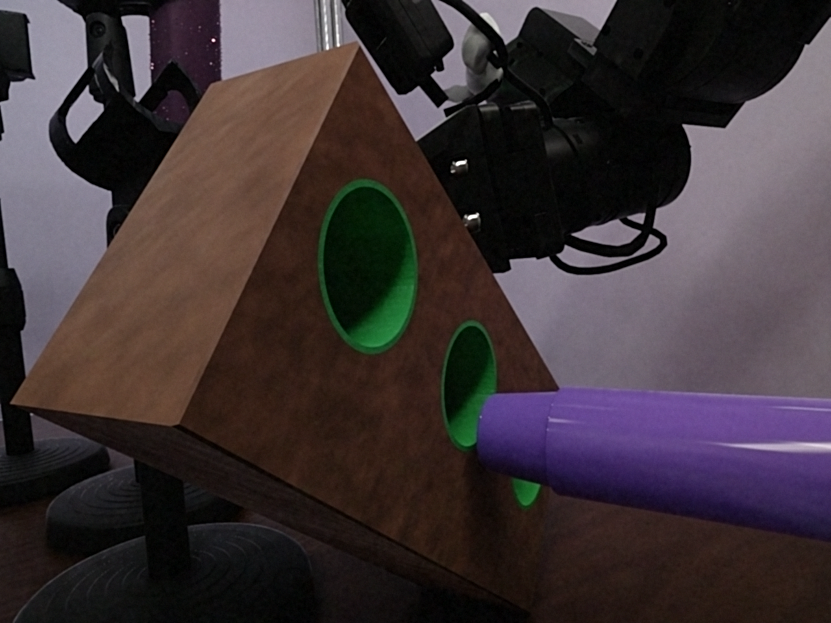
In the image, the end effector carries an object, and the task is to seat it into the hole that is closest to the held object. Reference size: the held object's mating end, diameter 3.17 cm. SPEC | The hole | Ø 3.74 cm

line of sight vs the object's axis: 66 degrees
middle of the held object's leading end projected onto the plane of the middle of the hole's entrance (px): (476, 430)
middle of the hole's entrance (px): (471, 385)
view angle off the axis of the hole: 65 degrees

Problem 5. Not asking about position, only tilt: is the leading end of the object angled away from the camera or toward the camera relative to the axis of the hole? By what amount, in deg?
1 degree away
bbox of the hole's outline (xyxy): [444, 325, 494, 445]
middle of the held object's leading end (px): (491, 432)
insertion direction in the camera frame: [-0.86, 0.01, 0.50]

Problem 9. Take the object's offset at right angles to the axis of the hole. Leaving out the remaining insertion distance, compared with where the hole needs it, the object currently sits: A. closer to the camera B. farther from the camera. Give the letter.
B

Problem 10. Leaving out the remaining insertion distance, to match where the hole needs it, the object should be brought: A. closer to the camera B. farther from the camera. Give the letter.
A
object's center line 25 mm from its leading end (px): (570, 440)
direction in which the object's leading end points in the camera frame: [-0.85, 0.01, 0.52]
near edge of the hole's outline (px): (444, 380)

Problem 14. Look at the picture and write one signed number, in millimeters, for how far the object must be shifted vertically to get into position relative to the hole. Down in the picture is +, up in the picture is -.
-14.0 mm

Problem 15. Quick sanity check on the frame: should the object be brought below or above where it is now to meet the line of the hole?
Above
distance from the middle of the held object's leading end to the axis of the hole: 15.2 mm
